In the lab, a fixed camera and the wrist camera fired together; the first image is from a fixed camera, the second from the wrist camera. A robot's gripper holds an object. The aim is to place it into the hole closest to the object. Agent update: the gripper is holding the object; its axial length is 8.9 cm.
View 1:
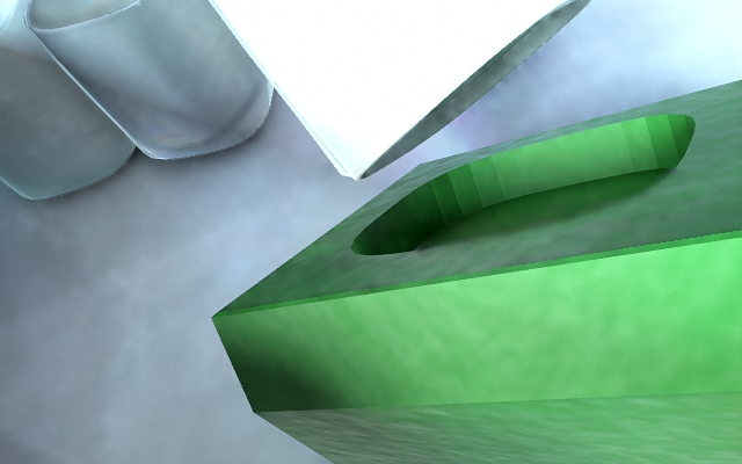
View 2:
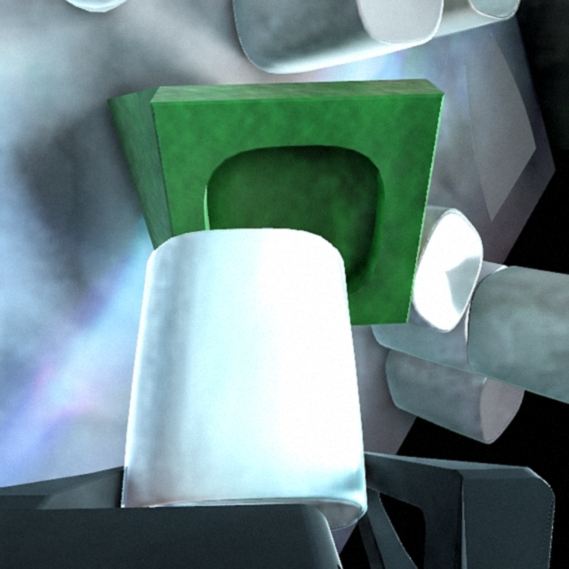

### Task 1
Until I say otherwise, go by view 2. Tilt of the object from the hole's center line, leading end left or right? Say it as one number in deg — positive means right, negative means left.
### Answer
2
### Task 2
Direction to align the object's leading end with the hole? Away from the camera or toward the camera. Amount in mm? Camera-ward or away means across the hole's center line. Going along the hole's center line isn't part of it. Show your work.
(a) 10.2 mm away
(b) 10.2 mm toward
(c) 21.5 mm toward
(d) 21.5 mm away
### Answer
View 2: leading end at (248, 284), hole at (295, 232)
View 1: leading end at (479, 86), hole at (520, 179)
Let g be the gap along the axis, d the offset away from view 2's camera, and s the offset to the right in view 2
s ≈ -21.1 mm
In view 2 it looks 17.8 mm out along the axis: 0.49 g + 0.87 d + 0.09 s = 17.8
In view 1 it looks 26.7 mm out along the axis: 0.97 g + 0.08 d - 0.21 s = 26.7
Solving: g = 22.1 mm, d = 10.2 mm
=> b
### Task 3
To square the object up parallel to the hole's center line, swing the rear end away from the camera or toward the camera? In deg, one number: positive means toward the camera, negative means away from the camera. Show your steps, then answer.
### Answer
Leading end at (248, 284)
50 mm back along its center line: (248, 402)
If it were straight, that would be at (248, 371)
The difference has a component of 39.3 px away from the camera
At about 2.08 px/mm, that's 39.3 / 2.08 = 18.9 mm
Its rear end leans asin(18.9 / 50) = 22° that way, so its leading end points toward the camera
=> 22
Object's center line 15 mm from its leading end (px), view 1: (444, 41)
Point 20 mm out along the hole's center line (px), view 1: (494, 100)
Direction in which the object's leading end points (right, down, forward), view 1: [0.62, 0.79, -0.02]
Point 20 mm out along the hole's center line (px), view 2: (298, 256)
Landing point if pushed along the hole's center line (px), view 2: (248, 256)
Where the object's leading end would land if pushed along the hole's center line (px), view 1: (505, 164)
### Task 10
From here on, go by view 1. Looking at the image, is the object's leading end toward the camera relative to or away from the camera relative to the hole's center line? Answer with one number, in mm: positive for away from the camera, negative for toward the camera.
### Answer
23.4
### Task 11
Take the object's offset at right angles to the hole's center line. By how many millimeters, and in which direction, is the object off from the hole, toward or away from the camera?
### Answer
23.4 mm away from the camera
